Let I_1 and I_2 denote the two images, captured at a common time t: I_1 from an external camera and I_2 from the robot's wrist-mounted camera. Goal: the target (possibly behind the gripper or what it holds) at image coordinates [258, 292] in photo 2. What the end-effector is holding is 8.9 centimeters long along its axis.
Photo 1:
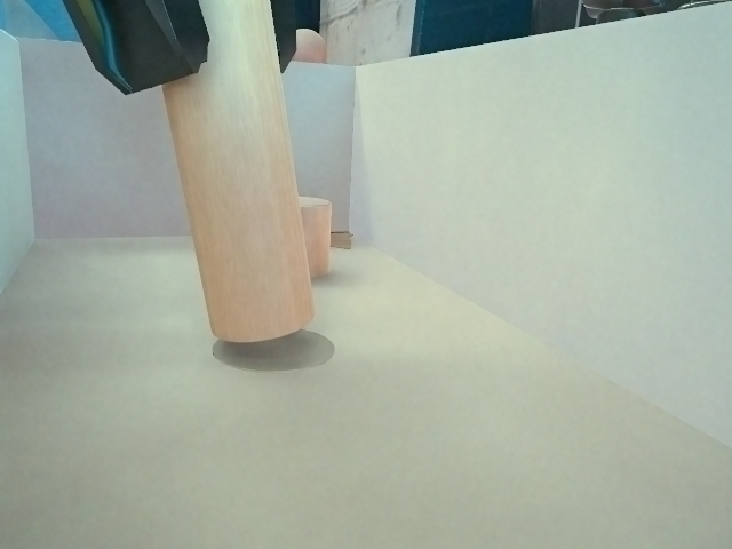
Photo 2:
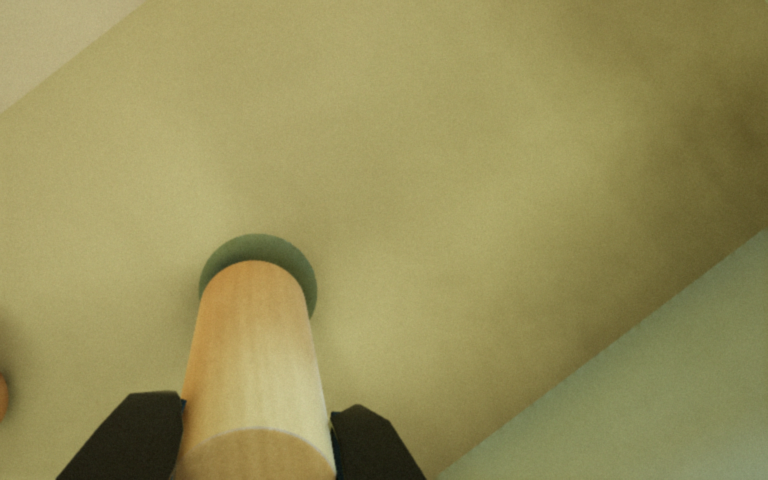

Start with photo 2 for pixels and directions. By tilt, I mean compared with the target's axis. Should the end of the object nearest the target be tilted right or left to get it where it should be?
right
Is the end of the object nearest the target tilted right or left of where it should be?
left
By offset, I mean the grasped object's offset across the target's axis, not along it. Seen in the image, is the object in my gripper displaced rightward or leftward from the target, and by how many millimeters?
Leftward, 0.6 mm
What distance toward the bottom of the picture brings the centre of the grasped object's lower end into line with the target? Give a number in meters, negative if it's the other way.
-0.0036
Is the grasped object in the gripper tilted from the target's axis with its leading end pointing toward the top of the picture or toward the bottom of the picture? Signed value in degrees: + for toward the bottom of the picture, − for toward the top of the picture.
-8
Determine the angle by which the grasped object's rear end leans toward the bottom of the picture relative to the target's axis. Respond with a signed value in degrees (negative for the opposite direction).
+8
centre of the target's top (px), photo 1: [274, 346]
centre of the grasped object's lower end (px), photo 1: [264, 321]
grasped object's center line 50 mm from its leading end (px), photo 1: [232, 141]
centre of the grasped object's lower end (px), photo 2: [253, 309]
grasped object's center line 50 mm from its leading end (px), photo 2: [253, 394]
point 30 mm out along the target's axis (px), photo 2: [245, 317]
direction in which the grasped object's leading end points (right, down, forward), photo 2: [-0.17, -0.27, 0.95]
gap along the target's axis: 0.0067 m
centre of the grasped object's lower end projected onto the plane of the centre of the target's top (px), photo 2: [256, 304]
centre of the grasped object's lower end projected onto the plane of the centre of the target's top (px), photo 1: [263, 343]
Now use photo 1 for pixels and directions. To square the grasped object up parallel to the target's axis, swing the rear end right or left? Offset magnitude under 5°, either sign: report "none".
right
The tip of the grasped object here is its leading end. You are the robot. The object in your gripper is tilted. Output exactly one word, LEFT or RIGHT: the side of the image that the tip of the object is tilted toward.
RIGHT
